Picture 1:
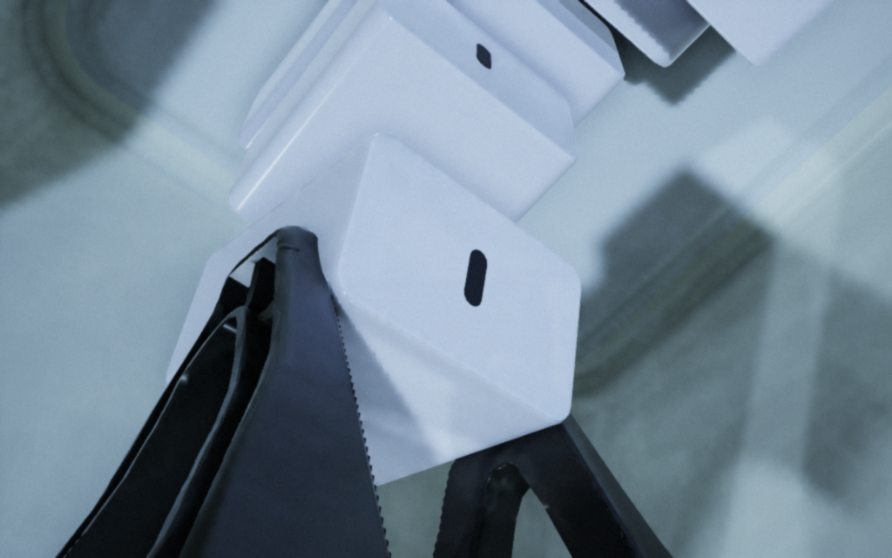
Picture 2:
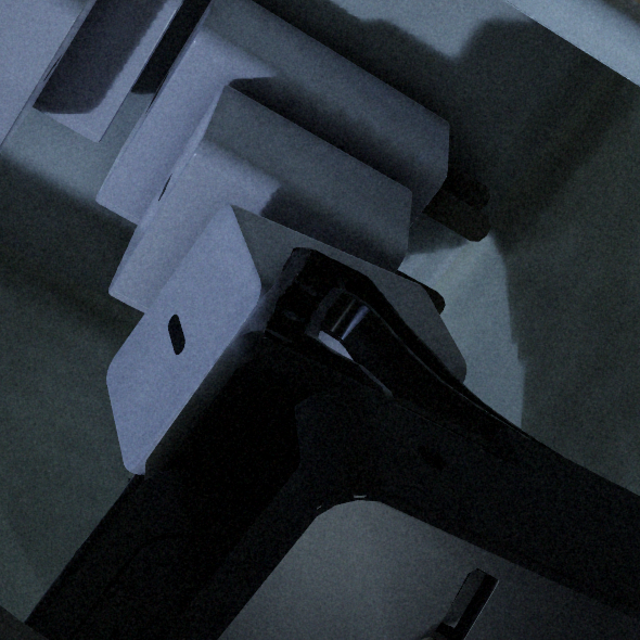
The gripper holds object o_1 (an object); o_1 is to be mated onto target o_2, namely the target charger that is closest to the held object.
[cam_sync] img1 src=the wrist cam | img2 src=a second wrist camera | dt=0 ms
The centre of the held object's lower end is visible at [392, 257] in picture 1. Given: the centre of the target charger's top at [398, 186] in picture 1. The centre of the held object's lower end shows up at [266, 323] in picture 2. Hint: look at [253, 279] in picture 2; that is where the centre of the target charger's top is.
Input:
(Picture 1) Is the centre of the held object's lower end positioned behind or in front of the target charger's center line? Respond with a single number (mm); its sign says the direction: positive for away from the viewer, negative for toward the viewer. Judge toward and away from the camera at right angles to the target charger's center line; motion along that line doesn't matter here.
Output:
4

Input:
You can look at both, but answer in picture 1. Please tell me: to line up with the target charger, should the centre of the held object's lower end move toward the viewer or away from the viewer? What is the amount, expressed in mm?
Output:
4 mm toward

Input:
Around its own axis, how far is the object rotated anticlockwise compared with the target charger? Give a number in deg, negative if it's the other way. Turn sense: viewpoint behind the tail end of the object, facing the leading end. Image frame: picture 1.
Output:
-5

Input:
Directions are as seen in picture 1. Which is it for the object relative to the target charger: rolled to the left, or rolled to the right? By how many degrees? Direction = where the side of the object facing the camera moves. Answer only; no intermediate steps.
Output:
5 deg right

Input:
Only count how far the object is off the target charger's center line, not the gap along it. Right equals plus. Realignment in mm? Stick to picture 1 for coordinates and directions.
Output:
-1 mm

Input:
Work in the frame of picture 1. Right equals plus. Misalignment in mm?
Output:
1 mm

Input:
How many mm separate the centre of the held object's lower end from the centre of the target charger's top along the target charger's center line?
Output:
14 mm

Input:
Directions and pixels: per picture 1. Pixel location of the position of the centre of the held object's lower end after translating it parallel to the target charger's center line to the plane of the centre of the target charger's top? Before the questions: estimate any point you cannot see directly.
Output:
[398, 210]

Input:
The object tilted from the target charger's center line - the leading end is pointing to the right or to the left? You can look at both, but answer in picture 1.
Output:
Right

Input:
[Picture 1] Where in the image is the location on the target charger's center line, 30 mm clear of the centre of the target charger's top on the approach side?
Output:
[382, 291]

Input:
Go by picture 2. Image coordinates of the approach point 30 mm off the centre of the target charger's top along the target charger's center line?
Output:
[224, 381]

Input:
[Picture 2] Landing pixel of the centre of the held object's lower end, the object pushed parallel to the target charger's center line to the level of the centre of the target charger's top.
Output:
[277, 278]

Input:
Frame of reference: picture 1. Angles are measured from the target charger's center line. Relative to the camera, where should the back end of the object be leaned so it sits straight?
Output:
Toward the camera

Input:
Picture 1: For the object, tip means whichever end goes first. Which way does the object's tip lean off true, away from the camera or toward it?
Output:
Toward

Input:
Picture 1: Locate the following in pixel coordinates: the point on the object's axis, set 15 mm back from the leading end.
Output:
[372, 341]
